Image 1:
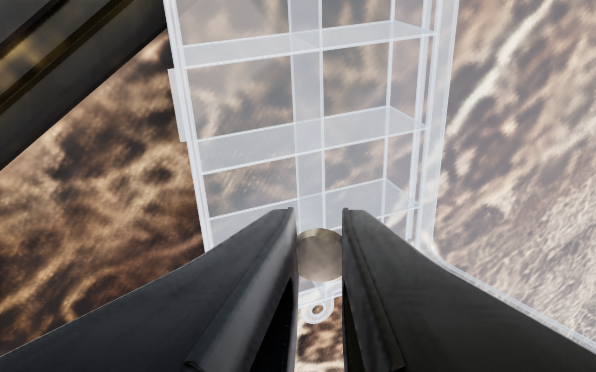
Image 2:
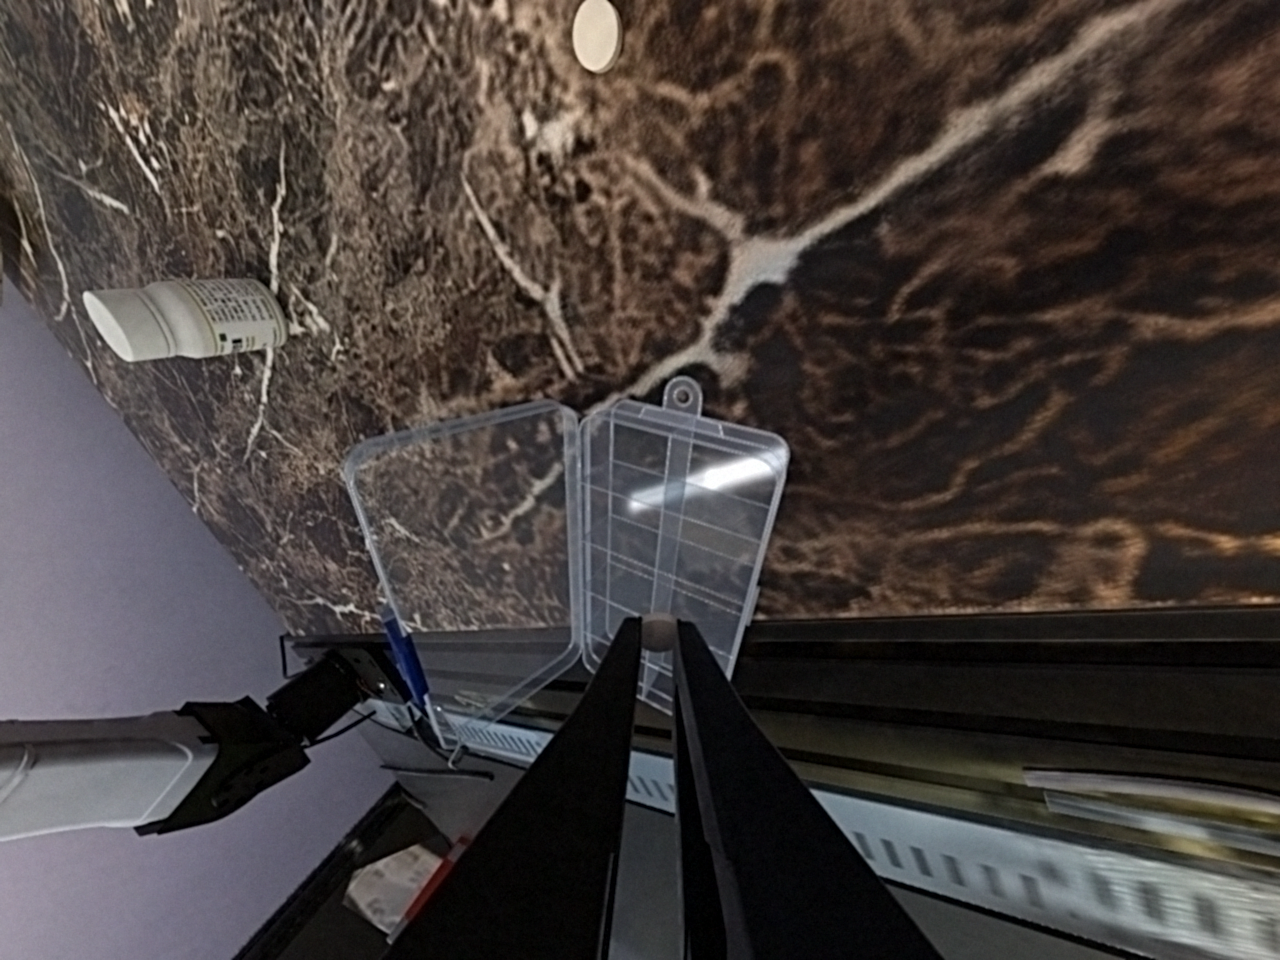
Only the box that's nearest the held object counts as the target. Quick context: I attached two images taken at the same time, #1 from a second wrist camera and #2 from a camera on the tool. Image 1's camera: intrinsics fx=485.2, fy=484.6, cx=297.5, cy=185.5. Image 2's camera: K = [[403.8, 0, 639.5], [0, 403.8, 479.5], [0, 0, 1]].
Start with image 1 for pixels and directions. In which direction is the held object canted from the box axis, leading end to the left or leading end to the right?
Right

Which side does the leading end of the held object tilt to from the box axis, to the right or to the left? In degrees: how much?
Right, 26°

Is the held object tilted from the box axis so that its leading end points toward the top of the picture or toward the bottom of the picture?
Up

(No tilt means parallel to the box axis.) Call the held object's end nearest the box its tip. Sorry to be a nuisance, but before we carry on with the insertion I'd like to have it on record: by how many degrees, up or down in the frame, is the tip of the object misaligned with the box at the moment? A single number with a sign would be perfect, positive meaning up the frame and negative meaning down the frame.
+4°

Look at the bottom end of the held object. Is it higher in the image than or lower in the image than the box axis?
Lower

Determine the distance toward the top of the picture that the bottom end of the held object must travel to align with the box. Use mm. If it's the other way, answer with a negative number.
21
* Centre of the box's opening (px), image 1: (260, 112)
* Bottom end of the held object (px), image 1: (320, 248)
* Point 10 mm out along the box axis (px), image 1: (274, 127)
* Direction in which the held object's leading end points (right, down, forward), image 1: [0.08, -0.53, 0.84]
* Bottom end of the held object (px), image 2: (658, 625)
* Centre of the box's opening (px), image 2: (694, 613)
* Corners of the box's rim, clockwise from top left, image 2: (657, 571), (743, 605), (730, 655), (652, 619)
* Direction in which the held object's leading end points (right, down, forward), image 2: [0.02, -0.46, 0.89]
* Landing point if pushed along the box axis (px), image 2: (694, 564)
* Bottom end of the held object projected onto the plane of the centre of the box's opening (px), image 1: (277, 189)
